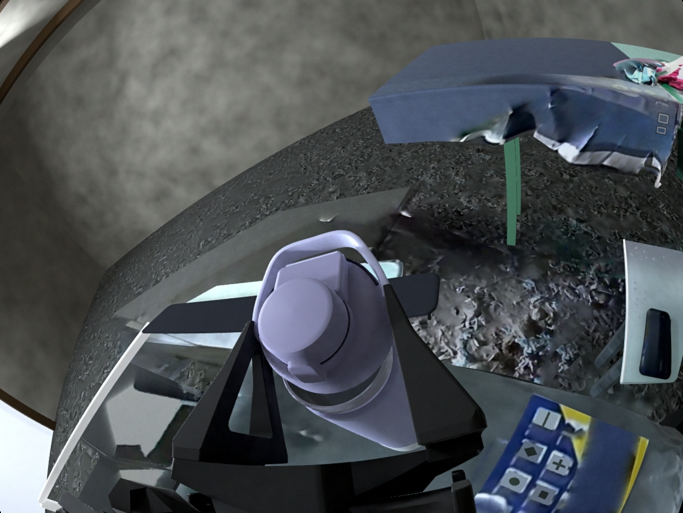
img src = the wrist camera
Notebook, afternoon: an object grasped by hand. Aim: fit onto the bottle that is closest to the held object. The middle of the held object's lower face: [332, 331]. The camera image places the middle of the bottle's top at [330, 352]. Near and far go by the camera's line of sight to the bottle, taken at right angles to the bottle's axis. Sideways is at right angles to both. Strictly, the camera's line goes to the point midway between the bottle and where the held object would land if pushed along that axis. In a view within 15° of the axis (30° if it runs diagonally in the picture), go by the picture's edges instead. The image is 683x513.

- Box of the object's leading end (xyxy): [277, 277, 395, 393]
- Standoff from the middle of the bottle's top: 6.0 mm
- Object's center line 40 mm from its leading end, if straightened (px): [296, 288]
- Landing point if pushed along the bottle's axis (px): [336, 336]

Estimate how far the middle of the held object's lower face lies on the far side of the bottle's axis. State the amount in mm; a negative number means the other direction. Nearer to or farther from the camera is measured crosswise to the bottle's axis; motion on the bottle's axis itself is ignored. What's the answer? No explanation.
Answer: 5.7

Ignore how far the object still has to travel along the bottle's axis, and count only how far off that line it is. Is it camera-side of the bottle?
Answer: No.

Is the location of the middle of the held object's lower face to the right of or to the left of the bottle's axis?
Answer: Right

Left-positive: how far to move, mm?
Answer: 8.7 mm

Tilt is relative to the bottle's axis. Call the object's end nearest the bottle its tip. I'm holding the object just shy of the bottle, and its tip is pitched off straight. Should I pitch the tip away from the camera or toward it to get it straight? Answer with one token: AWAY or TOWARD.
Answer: TOWARD
